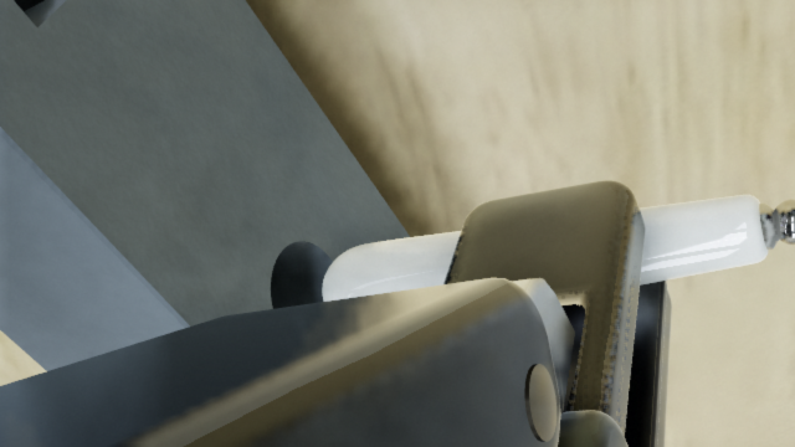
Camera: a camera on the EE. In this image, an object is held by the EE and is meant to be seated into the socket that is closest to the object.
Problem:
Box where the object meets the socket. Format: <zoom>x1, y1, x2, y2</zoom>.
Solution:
<zoom>140, 110, 450, 420</zoom>
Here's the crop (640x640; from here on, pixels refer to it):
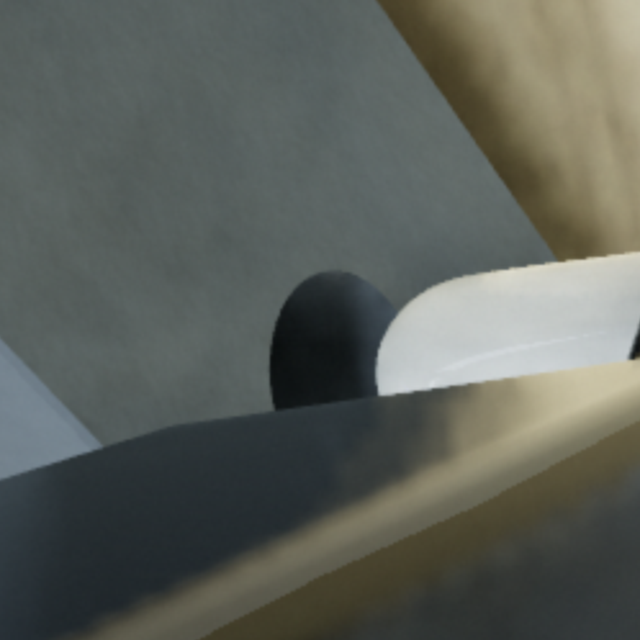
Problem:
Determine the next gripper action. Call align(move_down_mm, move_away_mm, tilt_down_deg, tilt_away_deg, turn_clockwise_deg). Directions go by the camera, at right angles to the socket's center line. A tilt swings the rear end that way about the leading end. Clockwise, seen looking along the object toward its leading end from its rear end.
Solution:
align(-0.2, 6.5, 0, -7, 0)
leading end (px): [389, 384]
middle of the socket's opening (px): [351, 387]
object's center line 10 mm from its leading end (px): [510, 366]
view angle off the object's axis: 58.3 deg
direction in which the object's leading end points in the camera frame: [-0.88, 0.17, 0.45]
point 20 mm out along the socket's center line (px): [563, 353]
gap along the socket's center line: 0.9 cm
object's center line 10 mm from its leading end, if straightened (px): [501, 366]
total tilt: 6.9 deg
